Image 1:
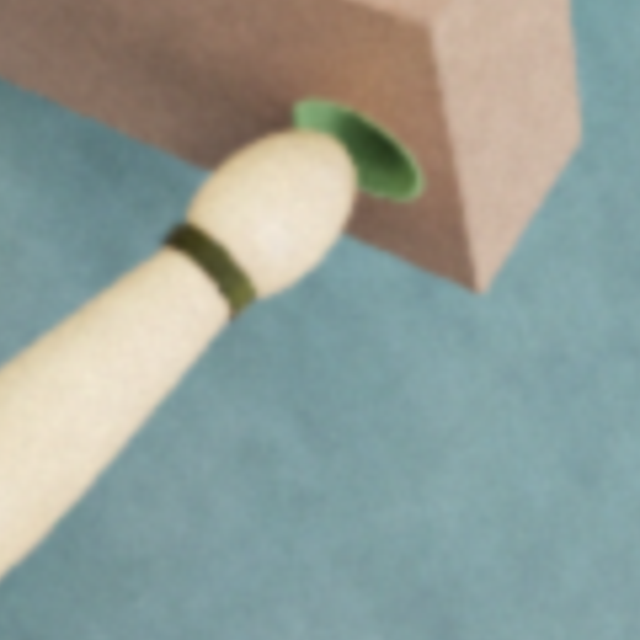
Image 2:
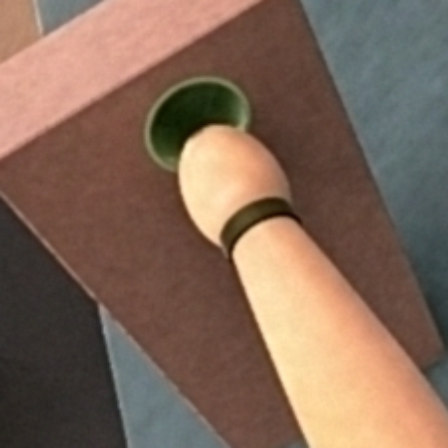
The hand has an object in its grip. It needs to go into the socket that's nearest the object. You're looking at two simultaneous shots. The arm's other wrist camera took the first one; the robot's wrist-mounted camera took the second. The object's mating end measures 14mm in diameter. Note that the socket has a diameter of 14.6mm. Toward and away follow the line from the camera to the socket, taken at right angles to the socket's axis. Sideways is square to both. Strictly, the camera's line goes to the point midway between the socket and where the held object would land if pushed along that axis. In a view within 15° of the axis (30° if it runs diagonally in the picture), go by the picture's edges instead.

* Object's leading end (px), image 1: [339, 147]
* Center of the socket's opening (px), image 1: [357, 150]
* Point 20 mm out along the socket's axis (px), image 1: [254, 299]
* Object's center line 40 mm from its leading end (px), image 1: [60, 410]
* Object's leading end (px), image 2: [204, 138]
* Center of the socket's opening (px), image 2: [198, 127]
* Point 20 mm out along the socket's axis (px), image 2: [246, 206]
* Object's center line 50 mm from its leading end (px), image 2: [377, 430]
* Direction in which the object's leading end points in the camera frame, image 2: [-0.41, -0.72, 0.55]
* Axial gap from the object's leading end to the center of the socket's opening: 0.6 mm
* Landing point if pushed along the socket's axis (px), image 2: [202, 136]
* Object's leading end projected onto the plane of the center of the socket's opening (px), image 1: [342, 143]

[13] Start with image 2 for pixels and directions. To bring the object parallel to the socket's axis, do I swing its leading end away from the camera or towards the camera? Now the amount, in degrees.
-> Away, 13°

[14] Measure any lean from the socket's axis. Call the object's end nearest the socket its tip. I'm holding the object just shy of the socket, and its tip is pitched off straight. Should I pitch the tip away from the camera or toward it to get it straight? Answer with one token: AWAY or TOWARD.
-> AWAY

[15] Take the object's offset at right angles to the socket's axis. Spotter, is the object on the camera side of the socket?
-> No

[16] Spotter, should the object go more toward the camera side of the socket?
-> Yes

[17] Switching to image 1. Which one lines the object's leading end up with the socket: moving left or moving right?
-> Right

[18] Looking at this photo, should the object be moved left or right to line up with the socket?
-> It should be moved right.

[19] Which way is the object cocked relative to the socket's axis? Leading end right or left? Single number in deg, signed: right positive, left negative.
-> 11

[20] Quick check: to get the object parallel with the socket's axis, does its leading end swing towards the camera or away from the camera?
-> Away

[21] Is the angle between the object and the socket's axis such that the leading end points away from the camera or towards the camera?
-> Towards
